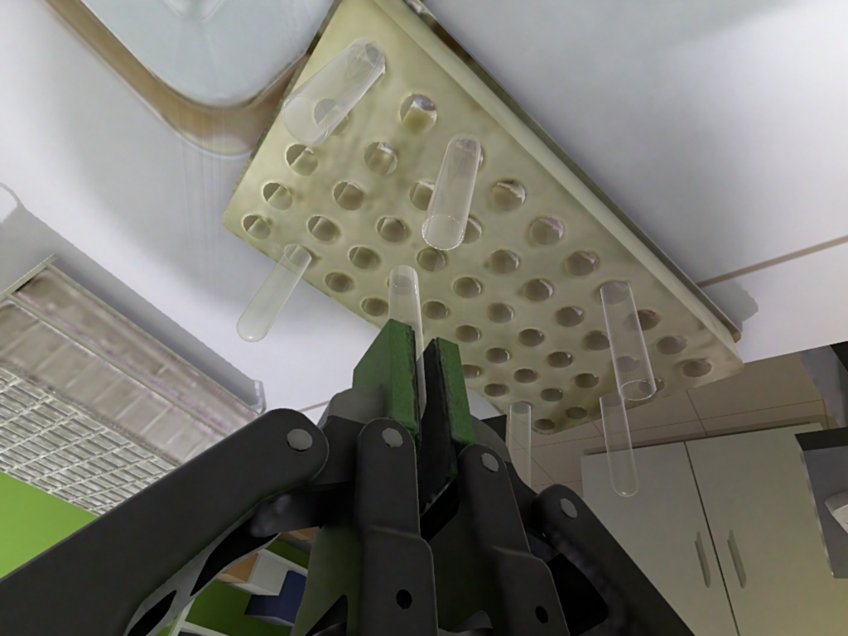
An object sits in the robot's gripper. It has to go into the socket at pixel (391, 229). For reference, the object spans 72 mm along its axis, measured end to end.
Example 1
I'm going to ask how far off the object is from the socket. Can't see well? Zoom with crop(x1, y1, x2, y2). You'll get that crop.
crop(300, 170, 510, 380)
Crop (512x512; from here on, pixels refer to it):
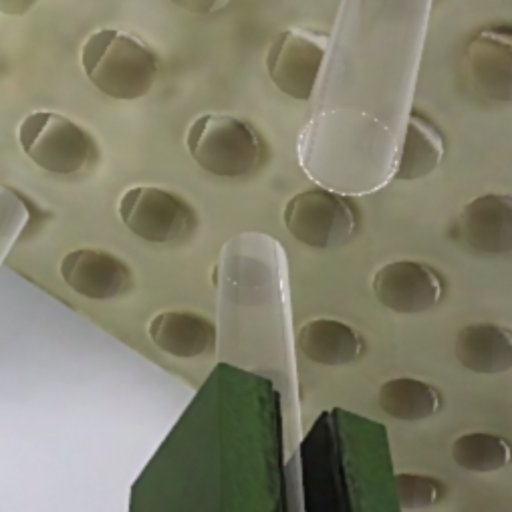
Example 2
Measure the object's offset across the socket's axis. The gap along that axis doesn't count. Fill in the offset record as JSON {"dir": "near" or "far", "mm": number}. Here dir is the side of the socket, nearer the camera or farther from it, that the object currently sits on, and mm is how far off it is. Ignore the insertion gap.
{"dir": "far", "mm": 8}
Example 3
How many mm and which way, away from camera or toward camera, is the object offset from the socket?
8 mm away from the camera.
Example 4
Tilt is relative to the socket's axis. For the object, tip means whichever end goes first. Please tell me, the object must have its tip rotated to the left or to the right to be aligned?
To the right.
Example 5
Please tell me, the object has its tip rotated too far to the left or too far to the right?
Too far to the left.
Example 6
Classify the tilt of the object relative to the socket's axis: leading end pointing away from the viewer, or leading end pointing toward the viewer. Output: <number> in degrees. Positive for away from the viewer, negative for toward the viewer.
12
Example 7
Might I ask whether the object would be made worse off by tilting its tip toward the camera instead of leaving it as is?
No
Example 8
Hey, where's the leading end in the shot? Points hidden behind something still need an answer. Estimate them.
(252, 260)
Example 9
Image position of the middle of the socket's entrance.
(222, 145)
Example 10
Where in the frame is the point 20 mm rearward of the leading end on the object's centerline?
(254, 331)
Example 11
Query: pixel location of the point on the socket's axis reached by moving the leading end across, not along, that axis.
(199, 201)
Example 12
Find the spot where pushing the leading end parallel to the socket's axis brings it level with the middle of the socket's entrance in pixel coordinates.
(271, 203)
